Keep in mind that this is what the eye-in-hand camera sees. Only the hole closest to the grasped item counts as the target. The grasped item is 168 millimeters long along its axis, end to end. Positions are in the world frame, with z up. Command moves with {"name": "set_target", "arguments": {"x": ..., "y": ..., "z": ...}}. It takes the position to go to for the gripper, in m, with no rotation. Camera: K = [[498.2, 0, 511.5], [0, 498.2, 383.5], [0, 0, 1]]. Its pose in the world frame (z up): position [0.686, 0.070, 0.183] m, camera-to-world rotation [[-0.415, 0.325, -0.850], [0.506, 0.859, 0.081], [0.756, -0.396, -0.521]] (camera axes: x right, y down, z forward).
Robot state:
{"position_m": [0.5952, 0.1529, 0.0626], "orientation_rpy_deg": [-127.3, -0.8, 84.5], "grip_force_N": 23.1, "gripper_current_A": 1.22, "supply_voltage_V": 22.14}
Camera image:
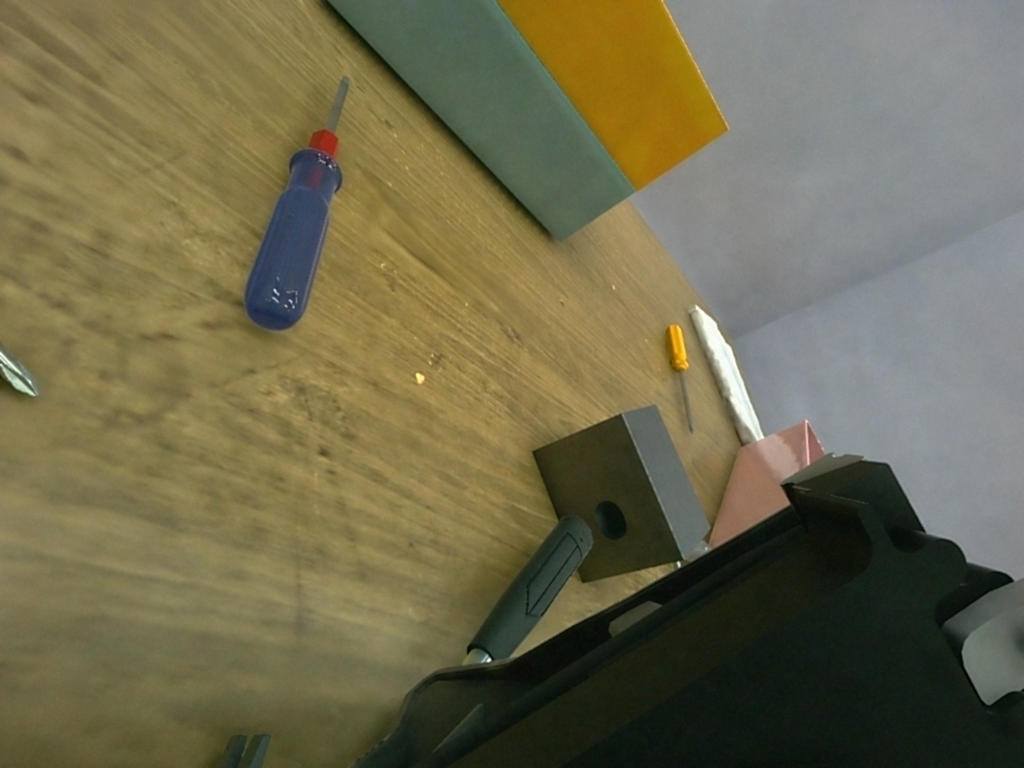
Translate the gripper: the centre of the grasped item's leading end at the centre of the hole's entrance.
{"name": "set_target", "arguments": {"x": 0.5743, "y": 0.1626, "z": 0.0688}}
